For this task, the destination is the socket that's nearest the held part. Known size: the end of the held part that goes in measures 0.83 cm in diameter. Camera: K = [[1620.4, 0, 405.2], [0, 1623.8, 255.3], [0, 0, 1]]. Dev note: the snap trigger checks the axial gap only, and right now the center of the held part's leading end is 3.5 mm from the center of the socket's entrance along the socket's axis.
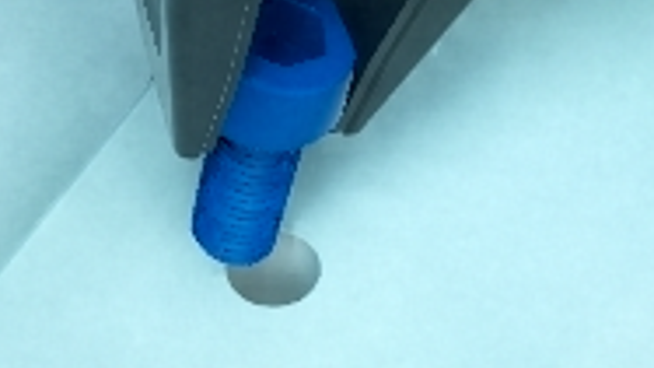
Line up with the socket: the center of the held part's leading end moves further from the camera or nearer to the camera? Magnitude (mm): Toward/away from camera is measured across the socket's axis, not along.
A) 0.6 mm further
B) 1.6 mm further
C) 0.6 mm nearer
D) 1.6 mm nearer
D
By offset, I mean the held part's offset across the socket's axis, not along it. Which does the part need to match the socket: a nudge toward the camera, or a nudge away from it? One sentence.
It needs a nudge toward the camera.
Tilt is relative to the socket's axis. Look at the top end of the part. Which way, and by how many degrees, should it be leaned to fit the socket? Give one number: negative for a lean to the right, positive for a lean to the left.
+8°
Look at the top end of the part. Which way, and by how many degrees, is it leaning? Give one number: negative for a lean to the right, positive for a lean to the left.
-8°
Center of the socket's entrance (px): [273, 266]
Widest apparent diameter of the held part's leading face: 87 px
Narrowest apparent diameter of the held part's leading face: 70 px
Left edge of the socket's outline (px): [226, 266]
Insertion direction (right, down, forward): [-0.08, 0.59, 0.81]
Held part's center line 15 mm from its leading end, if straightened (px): [232, 128]
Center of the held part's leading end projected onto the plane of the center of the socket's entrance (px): [233, 252]
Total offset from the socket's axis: 4.1 mm
